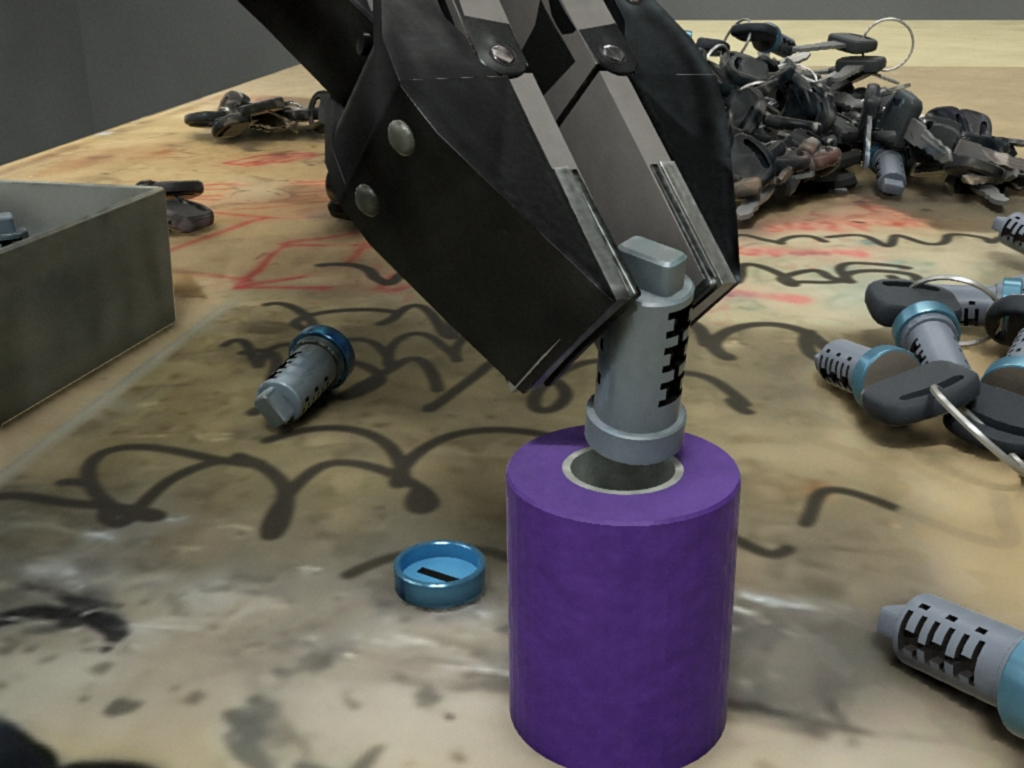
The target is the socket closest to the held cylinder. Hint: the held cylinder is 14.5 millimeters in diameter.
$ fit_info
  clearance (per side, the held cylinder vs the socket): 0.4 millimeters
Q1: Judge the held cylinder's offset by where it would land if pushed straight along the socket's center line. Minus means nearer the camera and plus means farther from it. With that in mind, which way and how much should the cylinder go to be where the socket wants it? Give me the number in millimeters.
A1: -2.4 mm
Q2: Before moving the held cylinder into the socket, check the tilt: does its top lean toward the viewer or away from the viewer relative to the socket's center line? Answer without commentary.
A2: toward
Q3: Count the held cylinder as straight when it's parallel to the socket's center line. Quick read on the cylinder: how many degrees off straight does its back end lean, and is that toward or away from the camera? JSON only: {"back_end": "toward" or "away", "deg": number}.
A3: {"back_end": "toward", "deg": 12}
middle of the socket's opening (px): (622, 467)
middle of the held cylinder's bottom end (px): (633, 436)
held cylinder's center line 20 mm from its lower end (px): (645, 320)
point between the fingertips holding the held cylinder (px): (618, 328)
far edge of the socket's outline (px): (623, 446)
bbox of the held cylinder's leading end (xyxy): [584, 408, 682, 466]
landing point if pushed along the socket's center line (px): (632, 461)
